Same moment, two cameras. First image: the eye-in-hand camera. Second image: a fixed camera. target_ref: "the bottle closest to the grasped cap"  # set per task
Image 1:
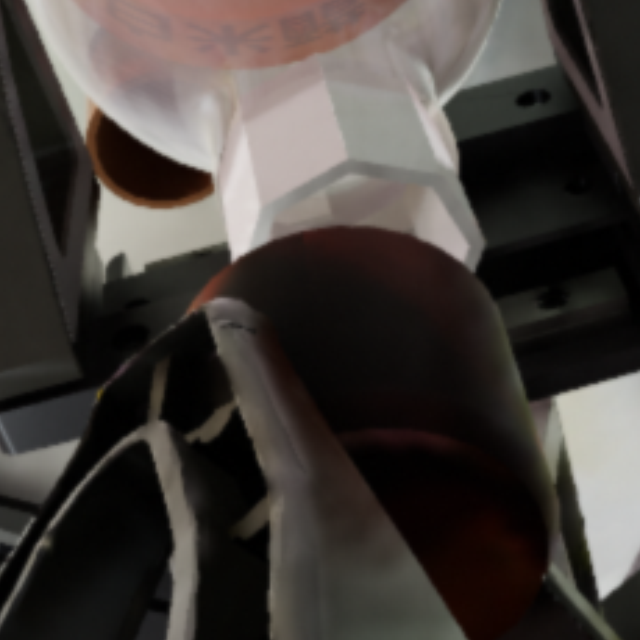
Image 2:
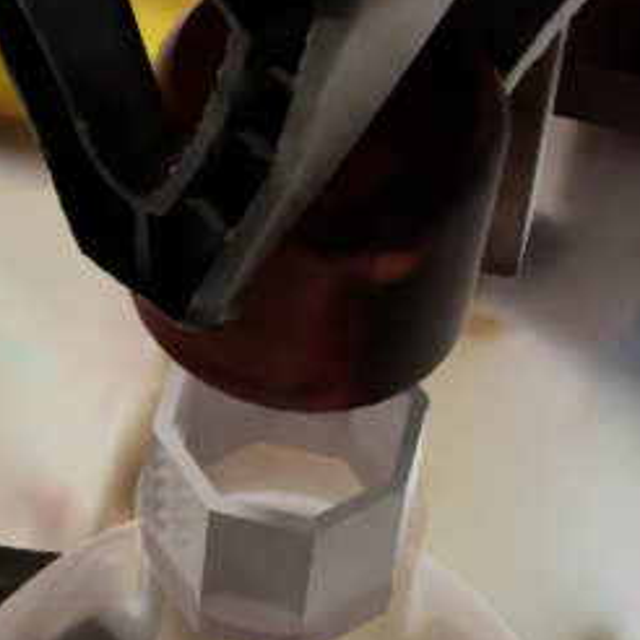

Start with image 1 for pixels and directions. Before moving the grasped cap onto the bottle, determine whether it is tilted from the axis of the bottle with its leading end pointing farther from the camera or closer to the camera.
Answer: farther

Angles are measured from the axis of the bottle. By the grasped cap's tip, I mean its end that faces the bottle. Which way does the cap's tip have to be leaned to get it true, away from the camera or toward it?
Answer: Toward

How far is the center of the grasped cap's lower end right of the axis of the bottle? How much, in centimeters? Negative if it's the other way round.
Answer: -0.42

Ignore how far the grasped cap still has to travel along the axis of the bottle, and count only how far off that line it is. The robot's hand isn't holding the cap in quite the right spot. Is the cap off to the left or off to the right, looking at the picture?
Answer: It's off to the left.

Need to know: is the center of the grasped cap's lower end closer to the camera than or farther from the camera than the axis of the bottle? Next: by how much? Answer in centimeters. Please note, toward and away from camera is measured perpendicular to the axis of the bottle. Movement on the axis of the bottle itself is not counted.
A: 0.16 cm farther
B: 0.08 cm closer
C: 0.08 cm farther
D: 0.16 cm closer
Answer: B

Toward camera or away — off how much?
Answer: 0.8 mm toward the camera.
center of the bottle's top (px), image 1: [362, 265]
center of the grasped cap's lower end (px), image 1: [340, 373]
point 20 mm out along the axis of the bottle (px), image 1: [405, 409]
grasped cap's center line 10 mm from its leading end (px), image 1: [352, 449]
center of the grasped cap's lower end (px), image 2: [298, 270]
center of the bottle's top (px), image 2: [292, 414]
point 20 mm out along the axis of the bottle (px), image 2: [307, 278]
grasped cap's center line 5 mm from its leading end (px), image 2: [306, 232]
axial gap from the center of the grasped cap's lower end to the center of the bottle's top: 1.46 cm
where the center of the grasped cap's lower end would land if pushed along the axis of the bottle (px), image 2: [287, 369]
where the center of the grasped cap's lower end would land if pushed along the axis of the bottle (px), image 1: [315, 270]
